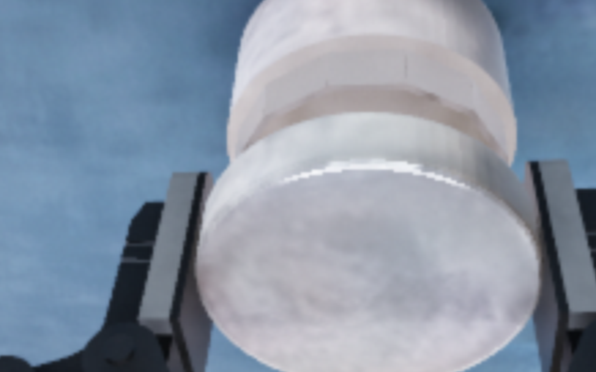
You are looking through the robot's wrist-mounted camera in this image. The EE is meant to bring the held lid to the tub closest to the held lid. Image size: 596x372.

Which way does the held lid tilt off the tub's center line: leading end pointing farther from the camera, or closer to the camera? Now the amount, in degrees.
3° farther

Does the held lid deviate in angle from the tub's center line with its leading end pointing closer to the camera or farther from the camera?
Farther

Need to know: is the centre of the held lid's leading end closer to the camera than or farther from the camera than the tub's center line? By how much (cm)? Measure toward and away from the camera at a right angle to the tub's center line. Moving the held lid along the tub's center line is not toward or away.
0.24 cm closer

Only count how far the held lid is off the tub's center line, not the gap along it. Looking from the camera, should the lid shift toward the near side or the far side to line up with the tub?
Far side
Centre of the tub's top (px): [370, 186]
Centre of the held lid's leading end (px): [366, 236]
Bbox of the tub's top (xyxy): [234, 82, 508, 269]
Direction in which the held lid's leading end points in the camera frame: [0.07, -0.70, 0.71]
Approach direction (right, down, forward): [0.06, -0.74, 0.67]
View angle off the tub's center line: 47°
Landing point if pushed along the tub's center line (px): [366, 177]
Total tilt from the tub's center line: 3°
